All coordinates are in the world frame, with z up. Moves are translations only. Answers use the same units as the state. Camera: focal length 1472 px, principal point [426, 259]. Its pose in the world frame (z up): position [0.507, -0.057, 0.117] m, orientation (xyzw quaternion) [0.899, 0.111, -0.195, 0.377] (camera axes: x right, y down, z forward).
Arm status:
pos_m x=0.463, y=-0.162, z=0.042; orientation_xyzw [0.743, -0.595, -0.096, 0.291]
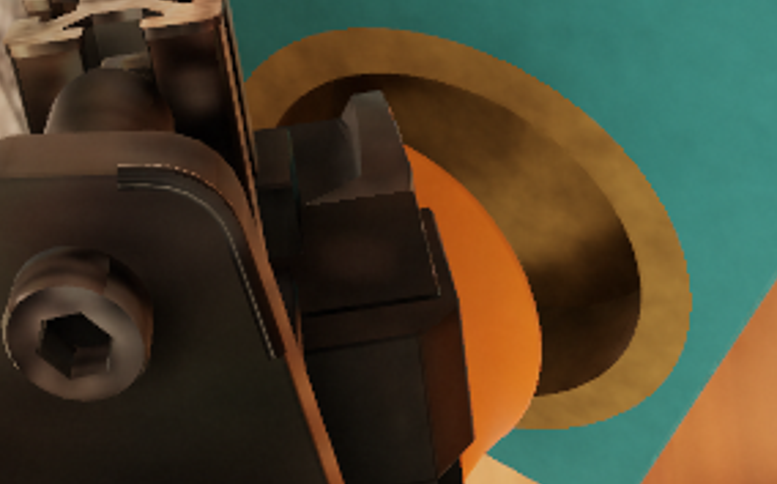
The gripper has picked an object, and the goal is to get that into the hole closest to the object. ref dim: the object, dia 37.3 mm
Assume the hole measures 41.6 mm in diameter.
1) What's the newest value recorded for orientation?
[0.743, -0.595, -0.096, 0.291]
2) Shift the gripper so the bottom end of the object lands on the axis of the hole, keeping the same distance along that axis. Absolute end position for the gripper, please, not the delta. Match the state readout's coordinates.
x=0.466, y=-0.160, z=0.042
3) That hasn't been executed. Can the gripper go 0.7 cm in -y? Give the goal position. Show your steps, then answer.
Now at x=0.463, y=-0.162, z=0.042
Move by x=0.000, y=-0.007, z=0.000
x: 0.463 + 0.000 = 0.463
y: -0.162 - 0.007 = -0.169
z: 0.042 + 0.000 = 0.042
So: x=0.463, y=-0.169, z=0.042
